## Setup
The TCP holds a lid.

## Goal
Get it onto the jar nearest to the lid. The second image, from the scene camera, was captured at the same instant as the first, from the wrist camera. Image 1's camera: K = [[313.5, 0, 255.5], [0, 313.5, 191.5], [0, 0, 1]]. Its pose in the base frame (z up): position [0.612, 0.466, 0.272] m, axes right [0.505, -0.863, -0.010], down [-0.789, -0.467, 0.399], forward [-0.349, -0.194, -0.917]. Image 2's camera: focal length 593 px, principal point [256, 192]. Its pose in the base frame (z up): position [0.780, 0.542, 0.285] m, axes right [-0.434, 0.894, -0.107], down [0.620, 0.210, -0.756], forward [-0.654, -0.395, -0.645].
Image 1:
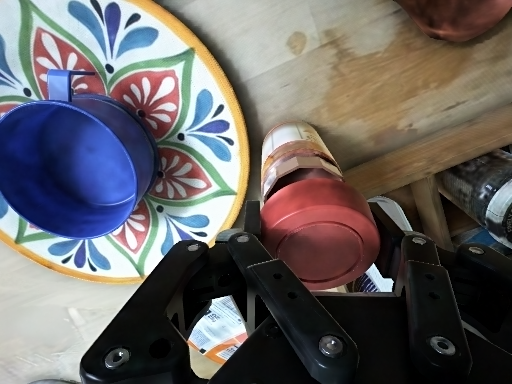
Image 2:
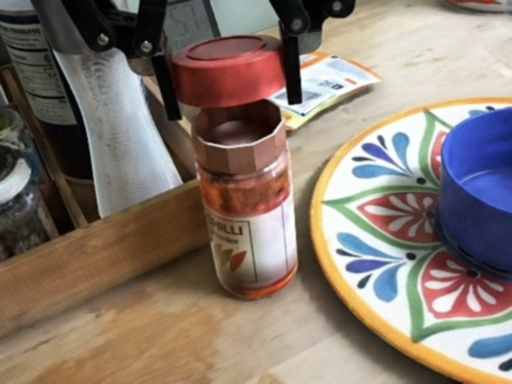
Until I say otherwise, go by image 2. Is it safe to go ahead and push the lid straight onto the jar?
No. Tilt the lid's back end 12 deg nearer to the camera, pivoting on its leading end. Then push it straight on.
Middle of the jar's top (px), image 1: [307, 206]
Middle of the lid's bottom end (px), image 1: [313, 224]
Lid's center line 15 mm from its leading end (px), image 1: [318, 246]
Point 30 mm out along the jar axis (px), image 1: [316, 235]
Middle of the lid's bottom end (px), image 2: [231, 87]
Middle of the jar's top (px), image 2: [237, 119]
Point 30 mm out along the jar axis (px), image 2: [229, 68]
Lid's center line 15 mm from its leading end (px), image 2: [227, 58]
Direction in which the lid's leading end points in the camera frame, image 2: [0.13, 0.87, 0.47]
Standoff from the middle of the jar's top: 18.8 mm
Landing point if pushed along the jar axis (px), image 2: [236, 118]
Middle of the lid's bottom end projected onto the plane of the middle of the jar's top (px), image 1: [307, 208]
